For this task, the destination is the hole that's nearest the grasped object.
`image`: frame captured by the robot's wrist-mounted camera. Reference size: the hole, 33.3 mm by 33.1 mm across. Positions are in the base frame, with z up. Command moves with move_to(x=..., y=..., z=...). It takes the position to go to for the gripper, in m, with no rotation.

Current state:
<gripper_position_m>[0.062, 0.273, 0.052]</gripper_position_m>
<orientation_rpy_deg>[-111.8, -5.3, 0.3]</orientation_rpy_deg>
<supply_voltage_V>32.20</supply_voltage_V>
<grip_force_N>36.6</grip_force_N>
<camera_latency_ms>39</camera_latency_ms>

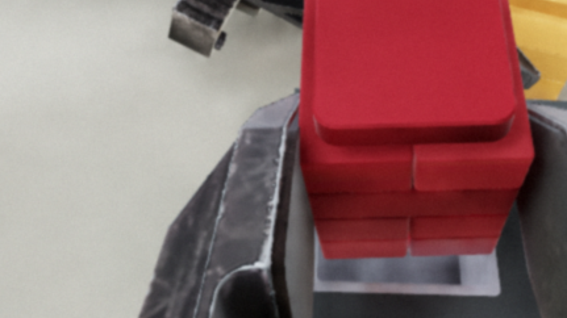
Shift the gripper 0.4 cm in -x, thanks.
move_to(x=0.058, y=0.273, z=0.052)
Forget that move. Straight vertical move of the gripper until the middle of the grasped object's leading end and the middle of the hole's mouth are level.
move_to(x=0.062, y=0.273, z=0.046)
